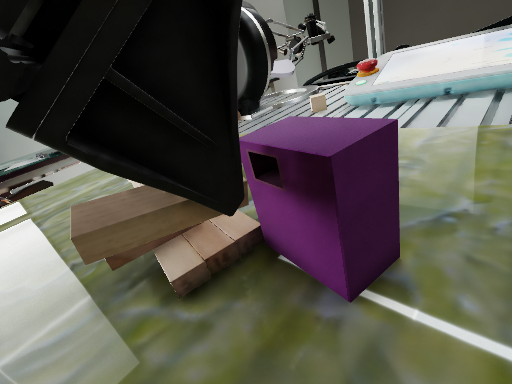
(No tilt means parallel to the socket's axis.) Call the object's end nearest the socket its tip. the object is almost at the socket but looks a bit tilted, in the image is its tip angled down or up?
its tip is angled down.

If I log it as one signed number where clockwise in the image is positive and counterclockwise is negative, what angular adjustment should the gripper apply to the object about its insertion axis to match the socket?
-12°

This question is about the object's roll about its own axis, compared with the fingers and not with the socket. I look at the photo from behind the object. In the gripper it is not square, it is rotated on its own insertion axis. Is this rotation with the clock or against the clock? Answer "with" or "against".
with

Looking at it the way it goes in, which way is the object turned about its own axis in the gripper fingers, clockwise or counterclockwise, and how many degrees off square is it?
6° clockwise
